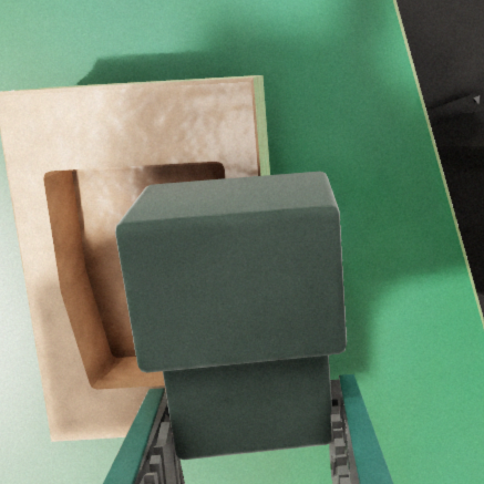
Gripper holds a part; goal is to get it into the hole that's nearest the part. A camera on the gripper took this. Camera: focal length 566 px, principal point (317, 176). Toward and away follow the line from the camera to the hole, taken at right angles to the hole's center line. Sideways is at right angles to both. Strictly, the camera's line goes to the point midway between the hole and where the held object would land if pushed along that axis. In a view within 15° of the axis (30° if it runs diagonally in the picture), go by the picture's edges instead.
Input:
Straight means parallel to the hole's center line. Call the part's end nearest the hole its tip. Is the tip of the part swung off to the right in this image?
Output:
No.

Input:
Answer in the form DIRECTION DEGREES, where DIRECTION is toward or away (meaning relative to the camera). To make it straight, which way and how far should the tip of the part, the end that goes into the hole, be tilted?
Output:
away 2

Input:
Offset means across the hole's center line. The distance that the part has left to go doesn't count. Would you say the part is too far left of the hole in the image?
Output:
No

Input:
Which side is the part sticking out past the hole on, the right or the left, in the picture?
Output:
right

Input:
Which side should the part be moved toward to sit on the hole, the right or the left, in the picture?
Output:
left
